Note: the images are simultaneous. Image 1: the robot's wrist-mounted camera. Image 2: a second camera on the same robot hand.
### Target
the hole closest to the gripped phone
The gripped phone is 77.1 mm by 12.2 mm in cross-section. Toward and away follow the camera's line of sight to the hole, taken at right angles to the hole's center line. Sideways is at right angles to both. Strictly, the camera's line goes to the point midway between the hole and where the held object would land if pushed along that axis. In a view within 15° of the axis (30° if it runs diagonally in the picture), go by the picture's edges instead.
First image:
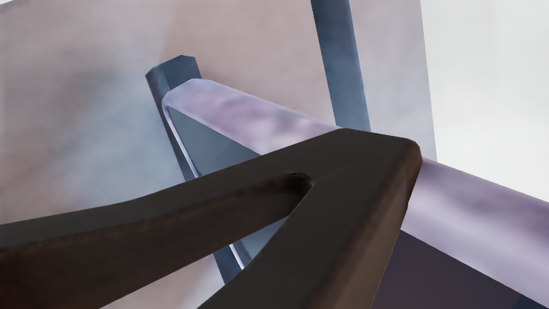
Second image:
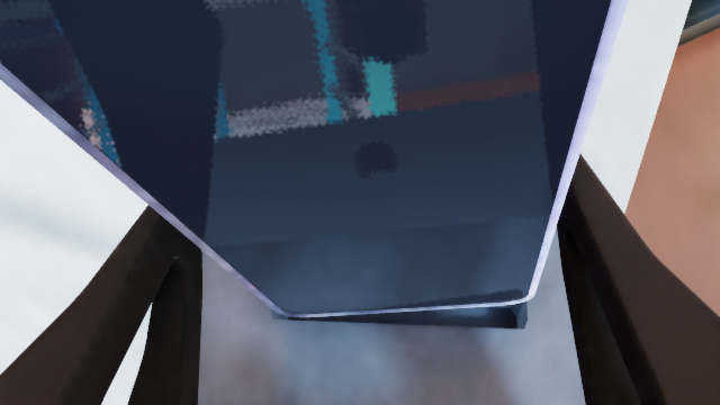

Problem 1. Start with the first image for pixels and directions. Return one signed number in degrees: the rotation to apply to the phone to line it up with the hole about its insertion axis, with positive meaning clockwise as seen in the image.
4.9
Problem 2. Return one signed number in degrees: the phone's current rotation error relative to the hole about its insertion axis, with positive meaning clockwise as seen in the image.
-4.9
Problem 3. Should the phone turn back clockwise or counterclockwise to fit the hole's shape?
clockwise
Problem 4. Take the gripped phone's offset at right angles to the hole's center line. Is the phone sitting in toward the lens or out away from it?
out
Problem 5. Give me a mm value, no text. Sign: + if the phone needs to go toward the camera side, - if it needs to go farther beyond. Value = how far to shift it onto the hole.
2.6
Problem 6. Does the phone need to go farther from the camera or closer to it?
Closer to the camera, by 2.6 mm.
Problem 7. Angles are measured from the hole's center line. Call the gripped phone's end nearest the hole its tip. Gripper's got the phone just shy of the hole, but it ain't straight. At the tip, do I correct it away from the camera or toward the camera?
Toward
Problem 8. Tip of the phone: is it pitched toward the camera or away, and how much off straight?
Away, 4.6°
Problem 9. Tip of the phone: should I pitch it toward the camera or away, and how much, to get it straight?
Toward, 4.6°
